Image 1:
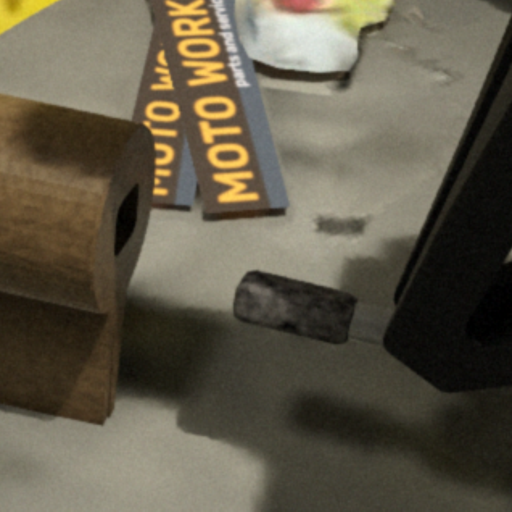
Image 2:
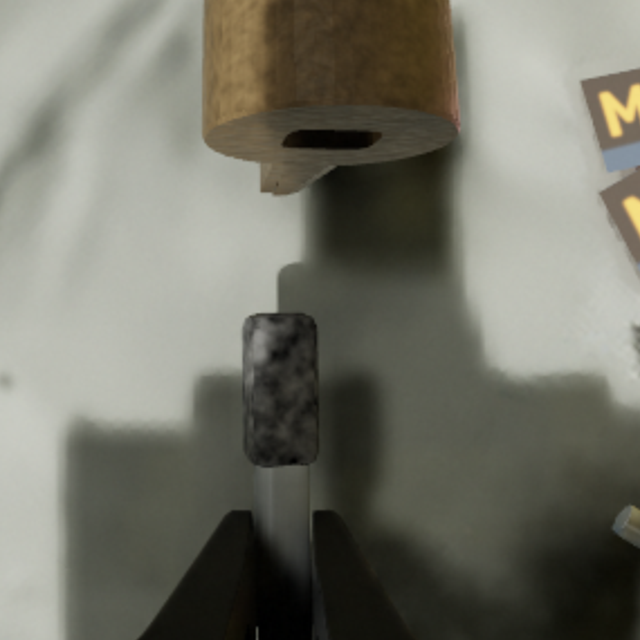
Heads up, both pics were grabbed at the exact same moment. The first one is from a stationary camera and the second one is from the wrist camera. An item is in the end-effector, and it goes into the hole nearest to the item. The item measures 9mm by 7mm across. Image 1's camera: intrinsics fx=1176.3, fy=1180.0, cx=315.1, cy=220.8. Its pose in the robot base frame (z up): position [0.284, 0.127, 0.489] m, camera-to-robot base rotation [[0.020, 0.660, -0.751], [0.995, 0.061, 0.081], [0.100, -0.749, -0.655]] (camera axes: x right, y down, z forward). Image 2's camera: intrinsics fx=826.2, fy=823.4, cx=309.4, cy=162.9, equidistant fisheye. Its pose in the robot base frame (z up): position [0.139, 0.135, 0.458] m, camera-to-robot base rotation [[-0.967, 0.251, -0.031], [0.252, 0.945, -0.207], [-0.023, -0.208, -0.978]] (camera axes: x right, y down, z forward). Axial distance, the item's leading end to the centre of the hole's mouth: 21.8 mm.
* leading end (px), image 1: (237, 292)
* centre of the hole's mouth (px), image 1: (126, 219)
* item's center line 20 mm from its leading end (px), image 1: (354, 320)
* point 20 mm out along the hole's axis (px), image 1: (240, 244)
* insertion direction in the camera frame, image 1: [-0.97, -0.21, 0.09]
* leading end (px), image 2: (278, 312)
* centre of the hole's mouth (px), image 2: (331, 140)
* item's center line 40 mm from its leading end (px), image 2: (284, 609)
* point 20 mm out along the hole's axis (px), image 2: (336, 296)
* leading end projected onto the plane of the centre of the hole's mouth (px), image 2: (275, 148)
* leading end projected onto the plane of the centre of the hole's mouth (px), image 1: (112, 264)
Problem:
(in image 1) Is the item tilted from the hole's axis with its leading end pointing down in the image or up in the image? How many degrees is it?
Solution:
up, 1 degree
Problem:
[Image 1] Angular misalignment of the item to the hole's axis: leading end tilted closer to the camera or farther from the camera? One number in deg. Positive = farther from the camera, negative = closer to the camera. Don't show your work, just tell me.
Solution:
0
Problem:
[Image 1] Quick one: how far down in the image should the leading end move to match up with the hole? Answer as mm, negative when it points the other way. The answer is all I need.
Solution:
-8.0
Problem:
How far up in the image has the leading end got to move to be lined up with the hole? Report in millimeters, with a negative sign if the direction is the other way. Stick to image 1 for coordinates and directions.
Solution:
8.0
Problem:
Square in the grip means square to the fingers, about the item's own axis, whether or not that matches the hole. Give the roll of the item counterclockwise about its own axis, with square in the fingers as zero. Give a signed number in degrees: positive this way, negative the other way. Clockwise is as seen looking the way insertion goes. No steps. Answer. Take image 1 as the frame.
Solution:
-19
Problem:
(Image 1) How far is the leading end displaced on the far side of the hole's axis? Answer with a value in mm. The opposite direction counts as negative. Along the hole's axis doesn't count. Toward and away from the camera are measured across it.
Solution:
-2.5
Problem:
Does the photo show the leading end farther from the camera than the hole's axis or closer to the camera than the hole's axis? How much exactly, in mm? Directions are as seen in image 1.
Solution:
closer, 2.5 mm
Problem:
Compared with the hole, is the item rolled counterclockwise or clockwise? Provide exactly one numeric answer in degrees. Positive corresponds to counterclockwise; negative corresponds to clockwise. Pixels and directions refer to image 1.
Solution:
-9
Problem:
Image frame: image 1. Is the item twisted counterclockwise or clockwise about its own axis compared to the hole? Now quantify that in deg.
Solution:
clockwise, 9 degrees
